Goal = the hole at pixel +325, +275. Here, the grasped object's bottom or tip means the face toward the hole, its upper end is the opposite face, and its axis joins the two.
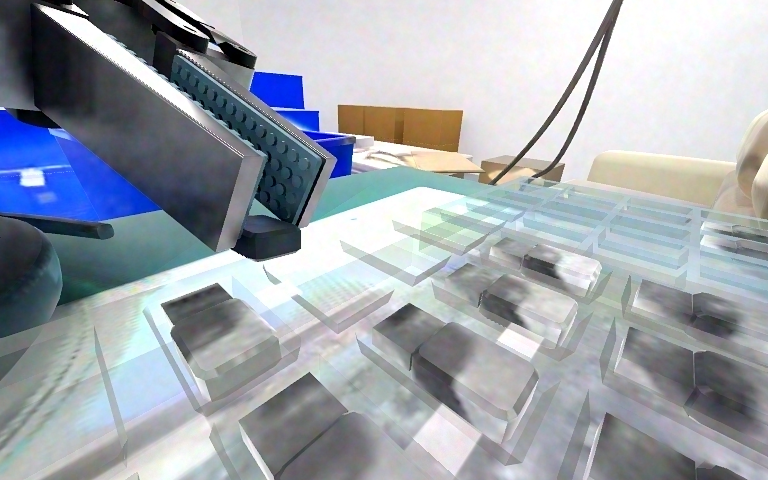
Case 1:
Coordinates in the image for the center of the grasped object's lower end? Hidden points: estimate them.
(250, 244)
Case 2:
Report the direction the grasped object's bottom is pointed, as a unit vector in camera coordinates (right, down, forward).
[-0.08, 0.96, 0.28]
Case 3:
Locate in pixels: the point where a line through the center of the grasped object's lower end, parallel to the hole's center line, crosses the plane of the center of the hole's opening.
(253, 261)
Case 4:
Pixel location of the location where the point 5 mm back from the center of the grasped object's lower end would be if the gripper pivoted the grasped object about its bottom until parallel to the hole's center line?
(247, 227)
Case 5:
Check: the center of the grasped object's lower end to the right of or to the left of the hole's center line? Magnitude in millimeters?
Left, 18.4 mm
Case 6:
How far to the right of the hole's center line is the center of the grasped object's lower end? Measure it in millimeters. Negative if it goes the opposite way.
-18.4
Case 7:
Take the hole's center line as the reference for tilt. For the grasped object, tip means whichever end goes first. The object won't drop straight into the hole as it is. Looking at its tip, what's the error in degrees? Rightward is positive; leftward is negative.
-5°
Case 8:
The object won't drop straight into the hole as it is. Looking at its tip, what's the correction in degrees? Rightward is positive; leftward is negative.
+5°
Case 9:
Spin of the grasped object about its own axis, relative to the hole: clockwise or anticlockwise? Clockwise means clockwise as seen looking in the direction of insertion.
Anticlockwise
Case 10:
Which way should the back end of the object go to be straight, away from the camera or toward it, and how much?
Toward the camera, 7 degrees.
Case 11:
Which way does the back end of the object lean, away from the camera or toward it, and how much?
Away from the camera, 7 degrees.
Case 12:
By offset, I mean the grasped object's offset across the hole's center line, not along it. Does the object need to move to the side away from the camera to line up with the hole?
No
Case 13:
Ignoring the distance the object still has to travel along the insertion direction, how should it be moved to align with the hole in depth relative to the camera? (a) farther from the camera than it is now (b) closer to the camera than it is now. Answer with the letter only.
b
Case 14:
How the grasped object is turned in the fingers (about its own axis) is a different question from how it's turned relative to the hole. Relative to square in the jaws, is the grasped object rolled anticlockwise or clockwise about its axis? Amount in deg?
Clockwise, 11 deg
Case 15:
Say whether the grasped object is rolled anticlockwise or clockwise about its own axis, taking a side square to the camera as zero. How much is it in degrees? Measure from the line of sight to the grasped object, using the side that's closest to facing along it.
Anticlockwise, 29 deg
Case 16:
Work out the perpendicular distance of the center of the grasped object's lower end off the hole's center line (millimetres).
22.7 mm
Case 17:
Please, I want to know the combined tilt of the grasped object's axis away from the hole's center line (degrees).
9 deg
